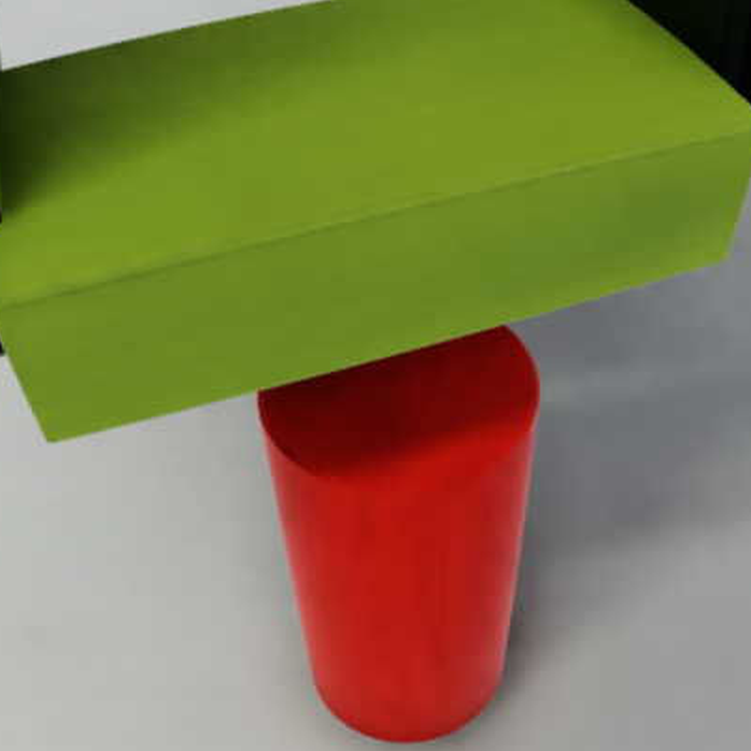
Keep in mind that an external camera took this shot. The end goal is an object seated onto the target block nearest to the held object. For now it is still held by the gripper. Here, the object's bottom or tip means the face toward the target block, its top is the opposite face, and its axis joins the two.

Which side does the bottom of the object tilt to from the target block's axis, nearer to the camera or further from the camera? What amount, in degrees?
6 deg further

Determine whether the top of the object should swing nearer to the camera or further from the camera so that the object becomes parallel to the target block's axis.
Further

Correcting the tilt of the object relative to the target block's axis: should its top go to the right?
No

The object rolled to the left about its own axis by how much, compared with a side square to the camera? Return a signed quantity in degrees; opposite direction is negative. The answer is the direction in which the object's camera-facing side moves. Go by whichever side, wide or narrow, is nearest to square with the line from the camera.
-17
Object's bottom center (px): (359, 230)
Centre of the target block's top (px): (397, 378)
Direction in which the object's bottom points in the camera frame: [0.05, 0.71, 0.70]
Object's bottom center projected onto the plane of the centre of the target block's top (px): (370, 379)
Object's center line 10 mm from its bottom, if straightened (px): (350, 113)
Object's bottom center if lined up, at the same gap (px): (391, 229)
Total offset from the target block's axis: 2 mm
